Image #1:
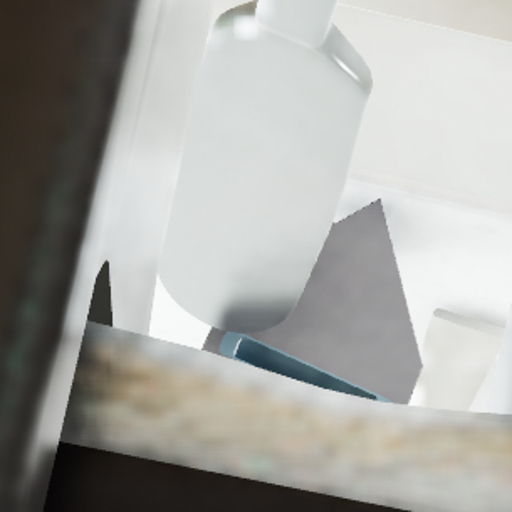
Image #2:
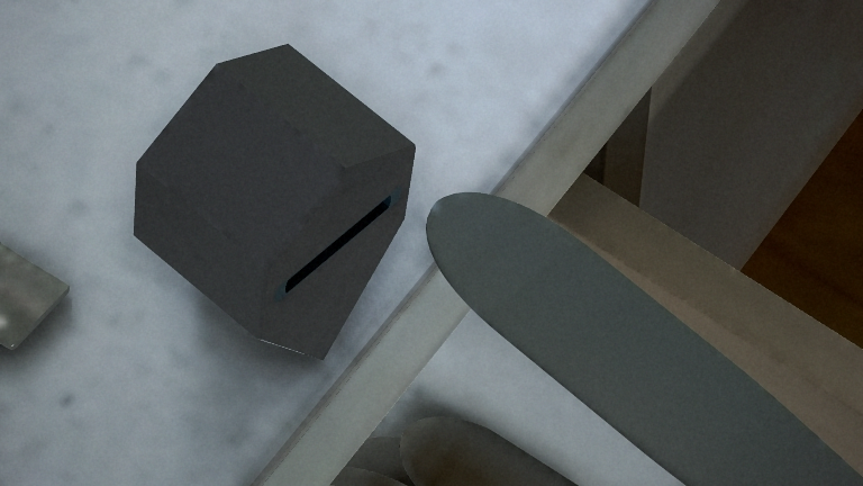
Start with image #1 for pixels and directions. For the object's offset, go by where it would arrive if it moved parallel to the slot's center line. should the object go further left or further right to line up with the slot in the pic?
further right

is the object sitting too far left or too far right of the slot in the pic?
too far left

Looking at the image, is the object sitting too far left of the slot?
Yes

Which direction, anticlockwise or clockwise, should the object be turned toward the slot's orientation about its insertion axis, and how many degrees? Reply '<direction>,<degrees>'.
clockwise,2
